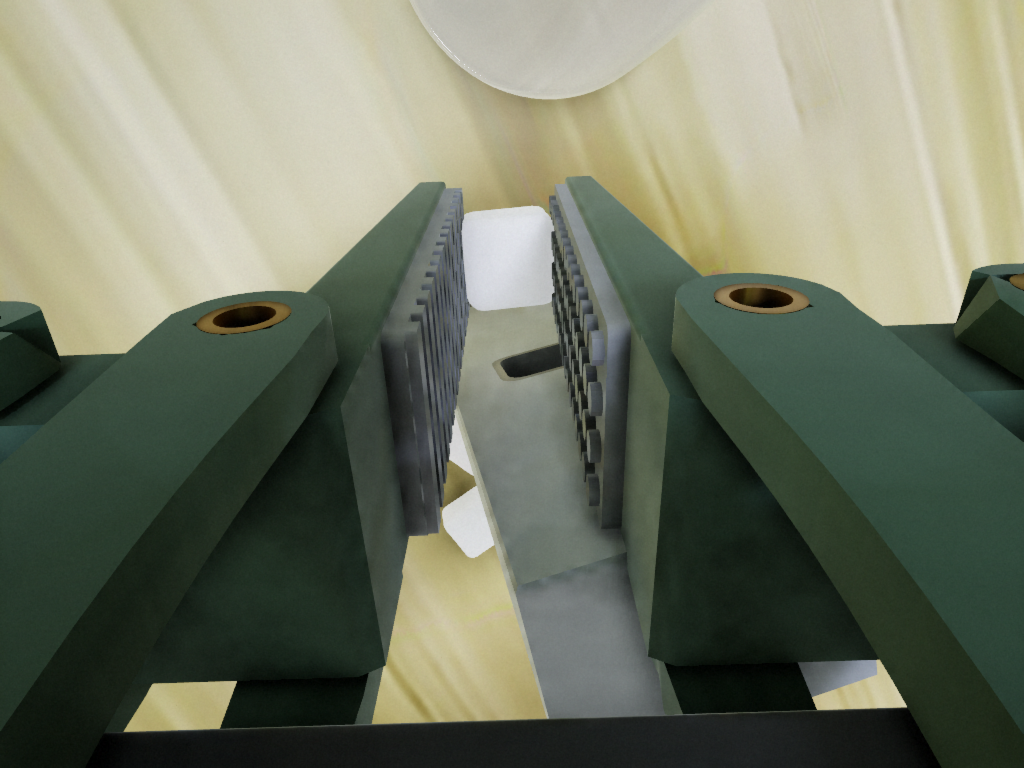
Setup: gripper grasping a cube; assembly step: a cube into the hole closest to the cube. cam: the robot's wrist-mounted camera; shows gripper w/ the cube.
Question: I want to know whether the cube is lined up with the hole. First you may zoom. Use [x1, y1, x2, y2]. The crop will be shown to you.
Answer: [370, 200, 640, 470]
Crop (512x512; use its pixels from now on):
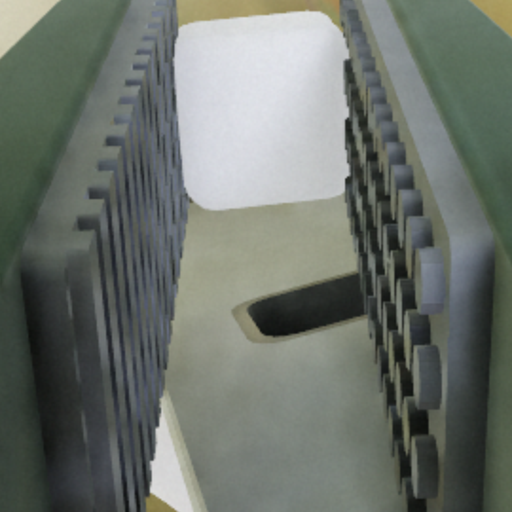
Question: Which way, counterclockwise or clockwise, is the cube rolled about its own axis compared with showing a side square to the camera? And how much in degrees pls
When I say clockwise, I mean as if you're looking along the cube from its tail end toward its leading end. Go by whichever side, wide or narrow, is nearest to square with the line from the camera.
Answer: Counterclockwise, 5°
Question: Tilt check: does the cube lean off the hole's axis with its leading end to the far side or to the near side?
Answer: Far side
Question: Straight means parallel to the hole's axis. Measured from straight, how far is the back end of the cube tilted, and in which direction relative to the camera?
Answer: 6°, toward the camera
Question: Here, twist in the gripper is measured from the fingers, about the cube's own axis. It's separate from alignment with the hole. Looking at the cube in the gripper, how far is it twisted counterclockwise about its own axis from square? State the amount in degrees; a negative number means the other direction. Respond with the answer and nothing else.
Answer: +6
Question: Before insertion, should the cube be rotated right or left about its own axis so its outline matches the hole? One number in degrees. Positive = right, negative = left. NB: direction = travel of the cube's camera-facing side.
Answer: +5
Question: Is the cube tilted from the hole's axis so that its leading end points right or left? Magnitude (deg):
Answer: Left, 8°
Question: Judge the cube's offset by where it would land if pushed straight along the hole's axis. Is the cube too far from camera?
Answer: No
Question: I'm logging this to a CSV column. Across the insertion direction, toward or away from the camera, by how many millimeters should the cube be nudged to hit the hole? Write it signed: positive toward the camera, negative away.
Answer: -1.7
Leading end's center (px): (268, 192)
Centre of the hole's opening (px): (341, 298)
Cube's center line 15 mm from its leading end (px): (255, 35)
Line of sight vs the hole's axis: 74°
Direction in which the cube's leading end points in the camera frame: [0.08, 0.91, 0.41]
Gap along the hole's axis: 12.6 mm
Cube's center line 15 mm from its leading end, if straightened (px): (232, 37)
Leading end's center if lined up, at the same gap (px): (314, 178)
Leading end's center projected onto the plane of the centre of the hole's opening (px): (297, 313)
